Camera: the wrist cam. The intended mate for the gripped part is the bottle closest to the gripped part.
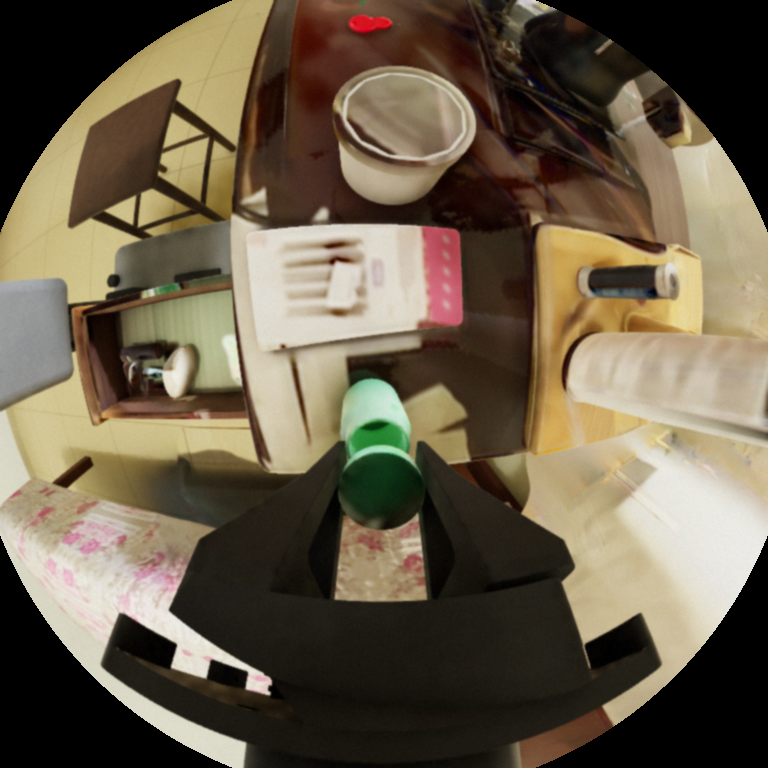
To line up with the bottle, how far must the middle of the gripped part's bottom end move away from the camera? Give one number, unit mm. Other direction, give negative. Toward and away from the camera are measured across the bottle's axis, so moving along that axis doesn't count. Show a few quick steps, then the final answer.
Leading end at x=381, y=482, bottle at x=378, y=448
Gap along the axis ≈ 8.3 mm
Pushed straight on, it lands at x=379, y=470
Its miss has a component of 22.3 px away from the camera
Scale that way ≈ 2.17 px/mm
Offset = 22.3 / 2.17 = 10.3 mm
Answer: -10.3

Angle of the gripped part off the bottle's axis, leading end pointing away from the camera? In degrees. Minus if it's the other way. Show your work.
If it were straight, the gripped part would be seen about 37° from end-on
It's seen about 21° from end-on
Its rear end leans 37 - 21 = 16° towards the camera, so its leading end points away from the camera
Answer: 16

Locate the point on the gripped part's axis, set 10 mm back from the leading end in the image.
x=381, y=492

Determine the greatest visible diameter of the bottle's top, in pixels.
65 px

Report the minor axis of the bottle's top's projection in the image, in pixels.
56 px

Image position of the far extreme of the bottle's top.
x=382, y=474

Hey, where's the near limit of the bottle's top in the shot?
x=373, y=418

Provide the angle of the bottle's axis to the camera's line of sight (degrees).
30 degrees

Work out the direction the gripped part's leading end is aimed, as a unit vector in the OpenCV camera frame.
[-0.02, -0.02, 1.00]

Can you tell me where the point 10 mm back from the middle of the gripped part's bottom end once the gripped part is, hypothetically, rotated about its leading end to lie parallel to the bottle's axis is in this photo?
x=384, y=499

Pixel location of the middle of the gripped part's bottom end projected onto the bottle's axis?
x=380, y=459
